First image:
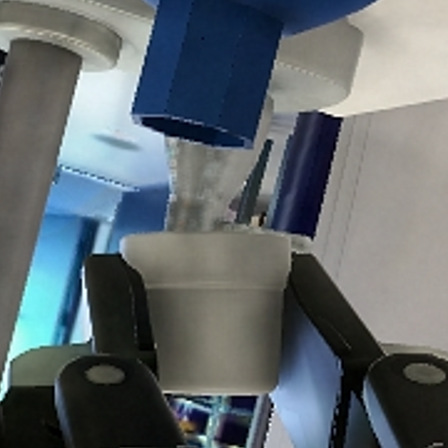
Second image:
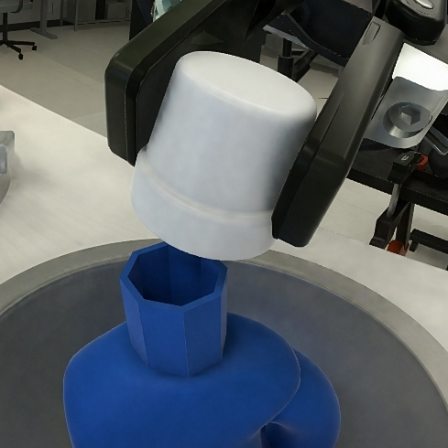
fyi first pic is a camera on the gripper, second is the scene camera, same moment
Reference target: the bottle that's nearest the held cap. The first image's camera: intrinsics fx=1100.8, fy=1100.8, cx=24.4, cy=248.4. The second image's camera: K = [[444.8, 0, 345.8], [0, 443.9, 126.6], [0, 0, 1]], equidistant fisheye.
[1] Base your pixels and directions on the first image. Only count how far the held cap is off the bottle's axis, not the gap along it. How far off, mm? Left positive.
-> -5.6 mm
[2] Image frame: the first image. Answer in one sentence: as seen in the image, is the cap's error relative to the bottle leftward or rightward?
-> Its error is rightward.
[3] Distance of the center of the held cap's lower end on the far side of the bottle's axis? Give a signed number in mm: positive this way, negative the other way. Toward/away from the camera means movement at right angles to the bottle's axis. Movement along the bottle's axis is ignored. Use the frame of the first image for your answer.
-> -0.4
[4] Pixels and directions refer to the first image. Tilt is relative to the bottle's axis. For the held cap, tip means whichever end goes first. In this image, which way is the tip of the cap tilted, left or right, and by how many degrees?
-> Left, 13 degrees
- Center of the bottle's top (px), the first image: (192, 133)
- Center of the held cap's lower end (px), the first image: (205, 237)
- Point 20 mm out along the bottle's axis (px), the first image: (160, 260)
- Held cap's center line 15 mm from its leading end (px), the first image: (204, 337)
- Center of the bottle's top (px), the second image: (174, 272)
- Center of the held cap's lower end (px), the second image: (205, 207)
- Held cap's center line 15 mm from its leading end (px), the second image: (232, 127)
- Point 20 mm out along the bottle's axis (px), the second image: (172, 176)
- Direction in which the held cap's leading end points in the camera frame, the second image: [-0.40, 0.86, 0.31]
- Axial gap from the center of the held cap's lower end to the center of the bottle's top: 15.2 mm
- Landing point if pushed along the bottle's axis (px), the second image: (204, 277)
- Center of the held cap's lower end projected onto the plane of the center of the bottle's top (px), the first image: (228, 140)
